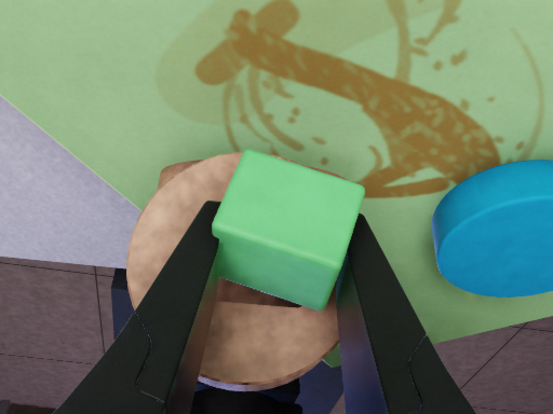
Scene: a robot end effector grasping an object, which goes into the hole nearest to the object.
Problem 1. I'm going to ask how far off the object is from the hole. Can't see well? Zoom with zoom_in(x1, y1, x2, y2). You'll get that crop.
zoom_in(150, 94, 470, 414)
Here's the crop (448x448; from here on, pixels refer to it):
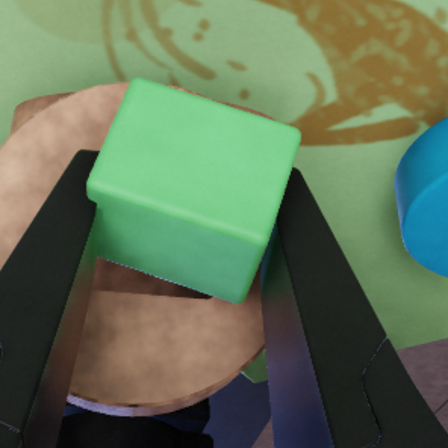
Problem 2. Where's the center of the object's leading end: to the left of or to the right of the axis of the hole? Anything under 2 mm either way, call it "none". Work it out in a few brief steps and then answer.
Leading end at (183, 229), hole at (137, 233)
Gap along the axis ≈ 2.2 mm
Pushed straight in, it lands at (182, 232)
Its miss has a component of 45.5 px right
Scale that way ≈ 5.84 px/mm
Offset = 45.5 / 5.84 = 7.8 mm
Final answer: right
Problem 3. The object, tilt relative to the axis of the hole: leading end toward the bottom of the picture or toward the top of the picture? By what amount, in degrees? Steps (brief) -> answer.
Leading end at (183, 229)
20 mm back along its center line: (193, 176)
If it were straight, that would be at (191, 194)
The difference has a component of 18.6 px toward the top of the picture
At about 6.35 px/mm, that's 18.6 / 6.35 = 2.9 mm
Its tail end leans asin(2.9 / 20) = 8° that way, so its leading end points toward the bottom of the picture
Final answer: down, 8 degrees
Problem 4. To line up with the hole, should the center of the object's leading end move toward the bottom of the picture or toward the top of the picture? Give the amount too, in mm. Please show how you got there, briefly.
Leading end at (183, 229), hole at (137, 233)
Gap along the axis ≈ 2.2 mm
Pushed straight in, it lands at (182, 232)
Its miss has a component of 1.8 px toward the top of the picture
Scale that way ≈ 5.65 px/mm
Offset = 1.8 / 5.65 = 0.3 mm
Final answer: down, 0.3 mm
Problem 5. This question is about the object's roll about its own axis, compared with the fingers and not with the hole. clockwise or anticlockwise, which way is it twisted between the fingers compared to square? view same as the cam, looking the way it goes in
clockwise
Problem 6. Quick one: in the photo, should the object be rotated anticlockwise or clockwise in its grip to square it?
It should be rotated anticlockwise in its grip.
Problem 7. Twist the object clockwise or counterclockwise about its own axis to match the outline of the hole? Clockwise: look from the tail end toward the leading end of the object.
counterclockwise
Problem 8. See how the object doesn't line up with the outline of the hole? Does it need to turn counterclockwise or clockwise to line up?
counterclockwise
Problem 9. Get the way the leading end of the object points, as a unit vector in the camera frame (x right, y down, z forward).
[-0.07, 0.47, 0.88]
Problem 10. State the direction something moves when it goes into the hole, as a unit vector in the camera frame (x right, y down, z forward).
[-0.06, 0.33, 0.94]
